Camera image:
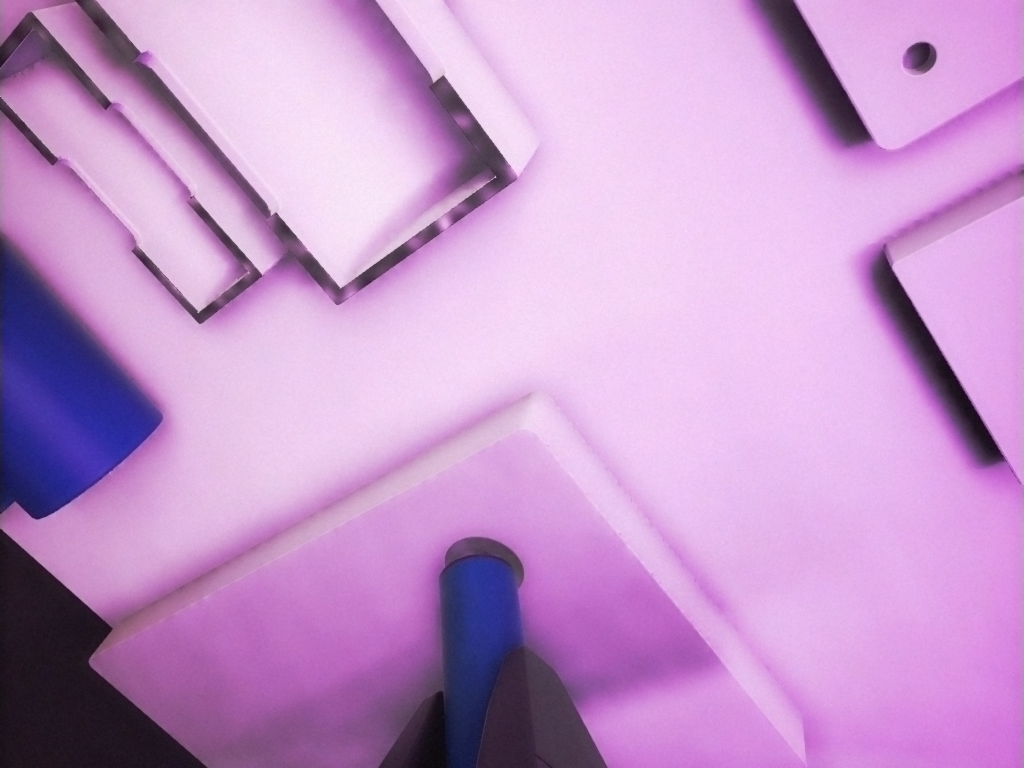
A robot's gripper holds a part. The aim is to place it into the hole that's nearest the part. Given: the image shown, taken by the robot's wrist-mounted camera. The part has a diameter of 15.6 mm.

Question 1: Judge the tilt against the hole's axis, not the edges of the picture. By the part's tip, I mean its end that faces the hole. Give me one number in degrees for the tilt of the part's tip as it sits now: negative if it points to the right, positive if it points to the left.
+19.0°

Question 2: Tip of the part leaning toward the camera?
Yes

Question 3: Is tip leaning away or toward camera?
toward

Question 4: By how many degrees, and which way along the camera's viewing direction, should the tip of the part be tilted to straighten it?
2.0° away from the camera

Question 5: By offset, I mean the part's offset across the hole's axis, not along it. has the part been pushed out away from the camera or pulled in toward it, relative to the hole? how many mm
pulled in toward the camera, 3 mm

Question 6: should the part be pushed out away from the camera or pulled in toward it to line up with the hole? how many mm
pushed out away from the camera, 3 mm
